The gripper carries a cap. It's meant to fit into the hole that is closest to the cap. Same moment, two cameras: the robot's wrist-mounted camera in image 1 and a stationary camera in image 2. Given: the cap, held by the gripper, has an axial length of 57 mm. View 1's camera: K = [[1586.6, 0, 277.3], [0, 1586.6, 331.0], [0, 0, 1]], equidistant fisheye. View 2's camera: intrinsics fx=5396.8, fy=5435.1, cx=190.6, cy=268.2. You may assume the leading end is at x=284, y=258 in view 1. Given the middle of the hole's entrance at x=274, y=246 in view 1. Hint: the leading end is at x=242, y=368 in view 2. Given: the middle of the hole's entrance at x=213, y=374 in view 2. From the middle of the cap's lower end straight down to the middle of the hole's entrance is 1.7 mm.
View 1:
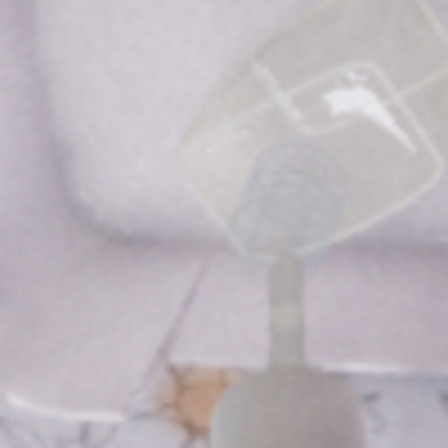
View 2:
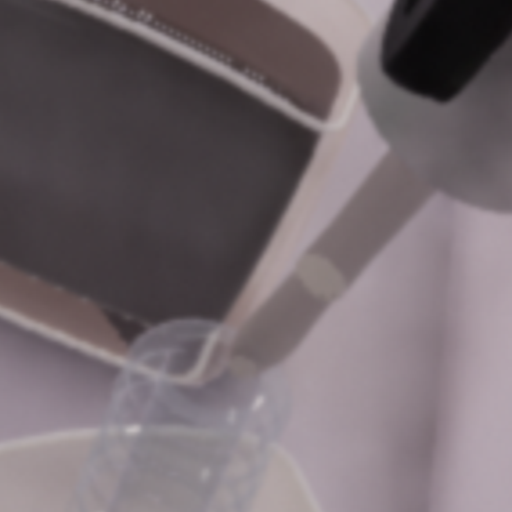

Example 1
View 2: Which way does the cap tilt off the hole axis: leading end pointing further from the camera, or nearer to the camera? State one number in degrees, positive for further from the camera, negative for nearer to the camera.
0.2
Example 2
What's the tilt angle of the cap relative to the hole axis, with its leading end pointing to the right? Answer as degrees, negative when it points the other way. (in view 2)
-13.9
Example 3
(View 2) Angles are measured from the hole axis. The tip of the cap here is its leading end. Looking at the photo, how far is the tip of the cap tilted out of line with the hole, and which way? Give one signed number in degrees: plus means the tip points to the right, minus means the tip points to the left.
-13.9°
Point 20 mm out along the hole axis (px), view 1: x=229, y=357
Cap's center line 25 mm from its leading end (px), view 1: x=289, y=410
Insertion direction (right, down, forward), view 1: [0.23, -0.61, 0.76]
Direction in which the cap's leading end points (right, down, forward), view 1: [-0.01, -0.63, 0.77]
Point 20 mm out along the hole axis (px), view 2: x=304, y=154
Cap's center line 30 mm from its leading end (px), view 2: x=486, y=85
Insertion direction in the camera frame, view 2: [-0.28, 0.70, 0.65]
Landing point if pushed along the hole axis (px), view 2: x=234, y=385
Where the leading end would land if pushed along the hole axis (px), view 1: x=288, y=249
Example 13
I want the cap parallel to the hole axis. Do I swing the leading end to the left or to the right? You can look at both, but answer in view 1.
Right
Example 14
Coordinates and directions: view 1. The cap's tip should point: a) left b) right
b
